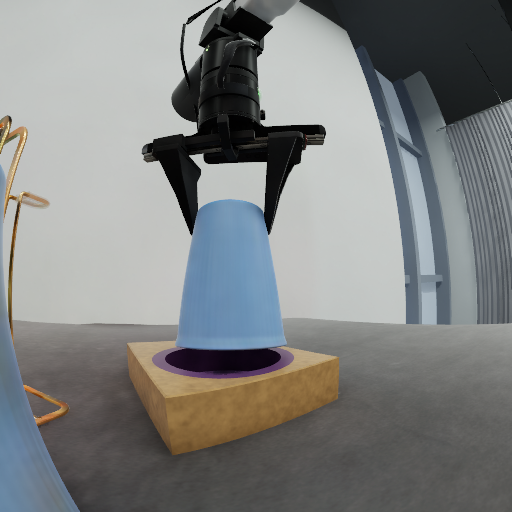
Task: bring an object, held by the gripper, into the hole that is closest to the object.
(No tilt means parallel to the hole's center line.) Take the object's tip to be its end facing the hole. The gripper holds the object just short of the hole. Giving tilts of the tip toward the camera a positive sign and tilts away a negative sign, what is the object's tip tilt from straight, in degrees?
+7.8°
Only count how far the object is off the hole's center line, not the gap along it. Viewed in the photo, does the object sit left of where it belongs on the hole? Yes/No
No
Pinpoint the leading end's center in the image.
[230, 346]
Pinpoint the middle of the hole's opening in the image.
[222, 356]
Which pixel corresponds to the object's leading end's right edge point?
[285, 344]
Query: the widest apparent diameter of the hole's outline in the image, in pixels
116 px
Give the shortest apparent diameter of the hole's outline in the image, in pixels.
28 px
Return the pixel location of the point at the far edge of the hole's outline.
[223, 345]
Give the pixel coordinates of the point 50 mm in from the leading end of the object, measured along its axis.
[230, 281]
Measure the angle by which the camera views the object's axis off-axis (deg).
86.1°
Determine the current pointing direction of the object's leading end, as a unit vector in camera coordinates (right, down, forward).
[0.02, 0.96, -0.27]
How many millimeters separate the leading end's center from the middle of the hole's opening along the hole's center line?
8 mm
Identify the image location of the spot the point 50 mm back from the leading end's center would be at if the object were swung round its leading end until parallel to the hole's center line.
[229, 280]
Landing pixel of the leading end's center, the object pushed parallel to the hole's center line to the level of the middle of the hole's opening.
[231, 356]
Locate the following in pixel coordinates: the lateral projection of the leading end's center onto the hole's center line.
[222, 346]
